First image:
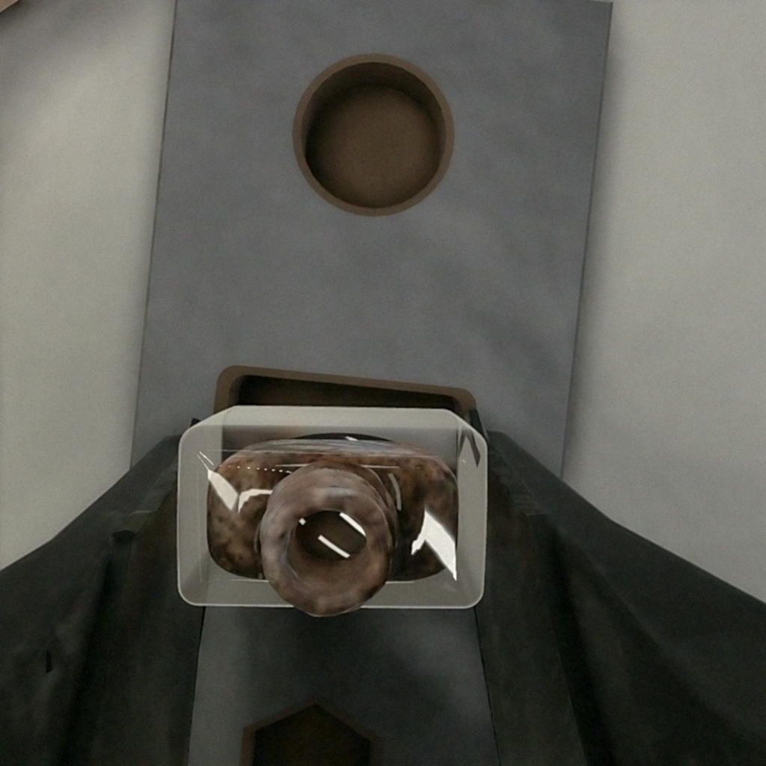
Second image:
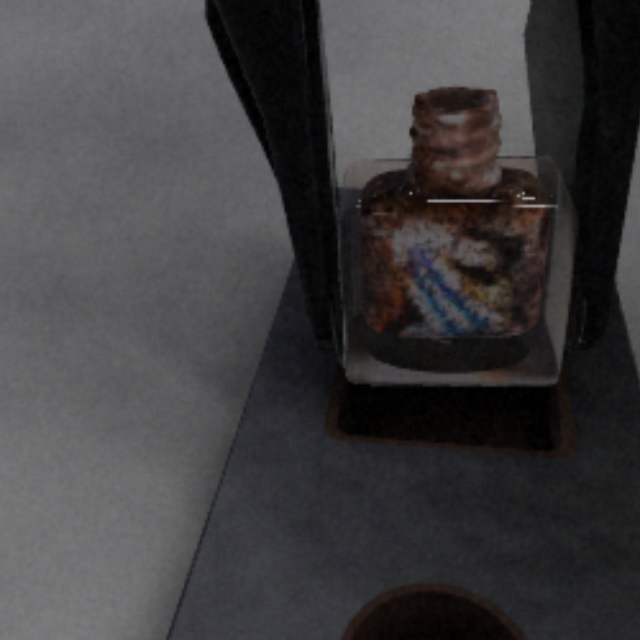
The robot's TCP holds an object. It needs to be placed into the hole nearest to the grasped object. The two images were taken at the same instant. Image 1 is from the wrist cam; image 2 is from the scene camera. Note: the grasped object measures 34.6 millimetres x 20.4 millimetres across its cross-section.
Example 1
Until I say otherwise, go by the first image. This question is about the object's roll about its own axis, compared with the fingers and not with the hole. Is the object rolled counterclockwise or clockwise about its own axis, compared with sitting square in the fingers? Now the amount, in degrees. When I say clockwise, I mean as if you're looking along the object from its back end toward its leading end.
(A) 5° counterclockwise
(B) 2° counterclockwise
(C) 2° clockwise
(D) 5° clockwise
C
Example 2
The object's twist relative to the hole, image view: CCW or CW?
CCW
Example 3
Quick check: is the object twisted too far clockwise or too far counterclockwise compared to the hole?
counterclockwise
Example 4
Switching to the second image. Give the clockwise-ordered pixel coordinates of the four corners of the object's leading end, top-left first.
[350, 319], [541, 319], [561, 392], [344, 389]
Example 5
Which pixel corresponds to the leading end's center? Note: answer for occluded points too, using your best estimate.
[447, 352]
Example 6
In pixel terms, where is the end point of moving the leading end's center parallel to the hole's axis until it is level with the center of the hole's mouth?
[446, 389]
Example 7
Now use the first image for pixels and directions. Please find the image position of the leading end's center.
[340, 474]
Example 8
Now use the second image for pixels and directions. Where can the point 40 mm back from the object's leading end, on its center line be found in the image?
[454, 134]
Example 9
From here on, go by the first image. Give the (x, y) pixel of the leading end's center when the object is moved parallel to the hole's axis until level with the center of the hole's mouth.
[341, 467]
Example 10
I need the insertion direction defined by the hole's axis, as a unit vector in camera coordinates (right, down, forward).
[-0.02, -0.02, 1.00]
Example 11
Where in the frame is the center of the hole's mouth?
[341, 456]
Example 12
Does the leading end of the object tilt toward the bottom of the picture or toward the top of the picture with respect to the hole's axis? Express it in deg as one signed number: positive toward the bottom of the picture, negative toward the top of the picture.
-2
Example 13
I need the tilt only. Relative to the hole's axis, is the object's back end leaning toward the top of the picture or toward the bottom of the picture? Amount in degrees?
down, 2°
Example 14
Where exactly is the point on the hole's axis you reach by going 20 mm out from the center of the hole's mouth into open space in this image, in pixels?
[337, 472]
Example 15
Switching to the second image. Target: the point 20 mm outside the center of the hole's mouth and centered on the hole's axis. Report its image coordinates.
[451, 303]
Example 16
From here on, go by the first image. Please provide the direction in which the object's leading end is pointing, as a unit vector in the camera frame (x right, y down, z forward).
[-0.02, -0.05, 1.00]
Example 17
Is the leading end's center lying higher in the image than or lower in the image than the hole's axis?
lower
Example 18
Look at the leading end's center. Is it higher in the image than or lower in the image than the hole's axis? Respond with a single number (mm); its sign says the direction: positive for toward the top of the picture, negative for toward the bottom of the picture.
-2
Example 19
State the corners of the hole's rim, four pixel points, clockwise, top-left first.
[230, 372], [465, 396], [450, 539], [216, 517]
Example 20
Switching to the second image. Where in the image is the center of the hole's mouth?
[447, 396]
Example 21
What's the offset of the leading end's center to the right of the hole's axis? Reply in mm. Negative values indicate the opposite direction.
0
